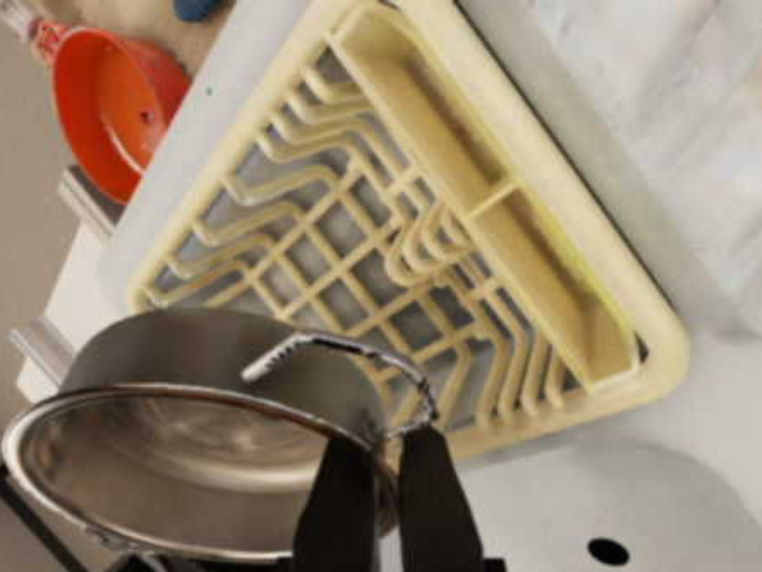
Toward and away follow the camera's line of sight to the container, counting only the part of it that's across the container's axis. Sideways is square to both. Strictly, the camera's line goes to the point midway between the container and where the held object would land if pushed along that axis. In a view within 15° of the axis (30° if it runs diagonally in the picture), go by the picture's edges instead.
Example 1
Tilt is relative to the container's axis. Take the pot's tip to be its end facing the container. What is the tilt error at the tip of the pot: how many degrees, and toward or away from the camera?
6° away from the camera

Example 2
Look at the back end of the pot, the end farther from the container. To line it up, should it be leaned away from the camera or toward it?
Away

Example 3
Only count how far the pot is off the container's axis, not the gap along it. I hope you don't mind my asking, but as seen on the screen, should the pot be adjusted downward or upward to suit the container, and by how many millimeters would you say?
Upward, 2 mm

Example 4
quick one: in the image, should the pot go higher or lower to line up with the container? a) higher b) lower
a

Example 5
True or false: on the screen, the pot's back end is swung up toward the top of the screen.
False

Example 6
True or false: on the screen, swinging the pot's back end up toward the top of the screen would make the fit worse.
False

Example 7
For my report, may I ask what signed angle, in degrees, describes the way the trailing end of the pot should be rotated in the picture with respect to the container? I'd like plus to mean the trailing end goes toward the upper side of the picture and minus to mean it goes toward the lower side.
+29°

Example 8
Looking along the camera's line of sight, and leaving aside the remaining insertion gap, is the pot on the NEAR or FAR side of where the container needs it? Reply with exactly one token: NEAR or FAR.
FAR

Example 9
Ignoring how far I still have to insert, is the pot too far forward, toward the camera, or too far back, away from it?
It's too far back.

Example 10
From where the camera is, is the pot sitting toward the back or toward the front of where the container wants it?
back
